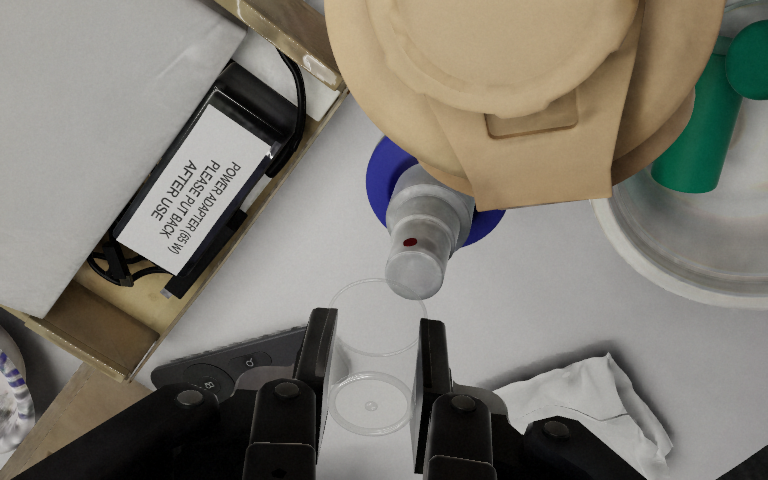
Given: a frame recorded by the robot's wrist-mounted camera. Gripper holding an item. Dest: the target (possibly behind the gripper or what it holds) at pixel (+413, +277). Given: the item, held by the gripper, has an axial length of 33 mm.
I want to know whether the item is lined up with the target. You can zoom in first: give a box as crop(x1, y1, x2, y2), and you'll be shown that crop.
crop(250, 160, 510, 420)
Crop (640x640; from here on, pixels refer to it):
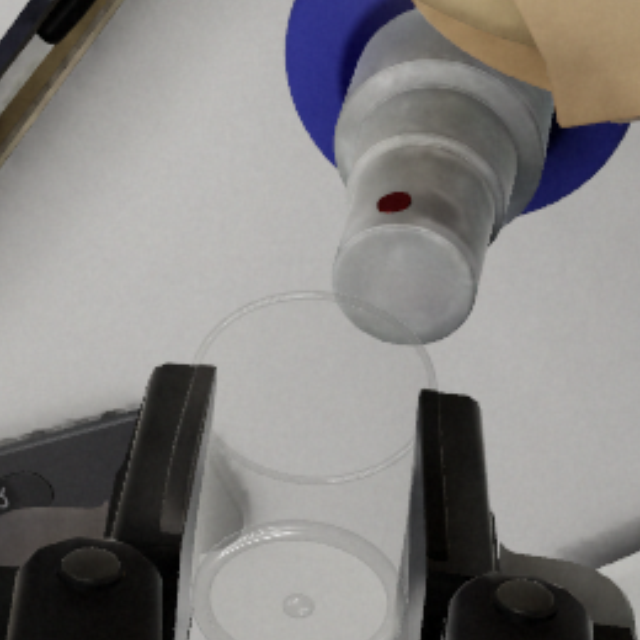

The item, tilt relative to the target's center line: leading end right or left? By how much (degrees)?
8° left

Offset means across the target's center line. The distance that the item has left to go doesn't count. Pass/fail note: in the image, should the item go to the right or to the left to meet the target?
To the right

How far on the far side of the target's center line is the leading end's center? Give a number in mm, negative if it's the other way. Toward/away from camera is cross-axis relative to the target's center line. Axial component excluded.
3.1

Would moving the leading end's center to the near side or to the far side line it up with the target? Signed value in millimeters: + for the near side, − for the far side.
3.1
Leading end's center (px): (313, 388)
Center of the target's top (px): (402, 288)
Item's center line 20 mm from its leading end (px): (304, 513)
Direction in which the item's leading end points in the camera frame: [0.04, -0.55, 0.83]
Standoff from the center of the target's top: 18.4 mm
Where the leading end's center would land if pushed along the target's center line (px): (342, 293)
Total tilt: 8°
